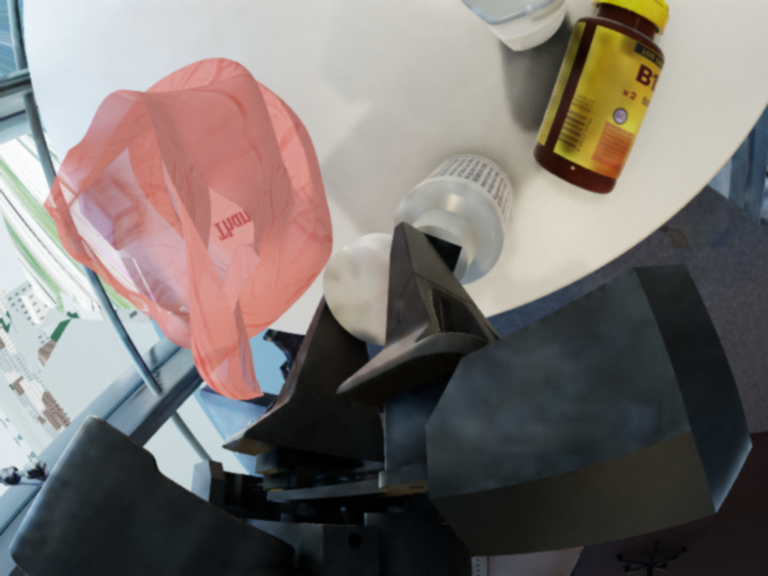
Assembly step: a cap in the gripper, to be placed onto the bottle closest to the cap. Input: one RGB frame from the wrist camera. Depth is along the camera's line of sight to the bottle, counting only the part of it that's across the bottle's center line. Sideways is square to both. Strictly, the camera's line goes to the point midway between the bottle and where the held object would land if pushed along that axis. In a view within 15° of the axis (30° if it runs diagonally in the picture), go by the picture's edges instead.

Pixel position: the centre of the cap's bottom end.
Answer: [386, 282]
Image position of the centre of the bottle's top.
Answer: [432, 258]
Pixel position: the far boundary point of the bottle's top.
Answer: [415, 282]
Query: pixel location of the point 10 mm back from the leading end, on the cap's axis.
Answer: [373, 293]
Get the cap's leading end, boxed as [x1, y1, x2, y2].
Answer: [342, 233, 434, 326]
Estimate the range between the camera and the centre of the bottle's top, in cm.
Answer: 16.7 cm
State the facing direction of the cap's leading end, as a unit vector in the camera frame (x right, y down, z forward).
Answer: [0.45, -0.42, 0.78]
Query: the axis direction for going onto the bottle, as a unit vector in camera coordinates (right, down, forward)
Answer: [0.37, -0.50, 0.78]
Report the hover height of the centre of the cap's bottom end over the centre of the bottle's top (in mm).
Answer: 27.4 mm
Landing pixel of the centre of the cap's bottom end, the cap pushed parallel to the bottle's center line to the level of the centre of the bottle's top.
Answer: [409, 251]
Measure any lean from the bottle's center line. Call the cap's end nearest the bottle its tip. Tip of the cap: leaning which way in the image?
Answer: Right
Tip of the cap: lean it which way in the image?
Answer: Left
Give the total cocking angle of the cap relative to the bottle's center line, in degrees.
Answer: 6.5°
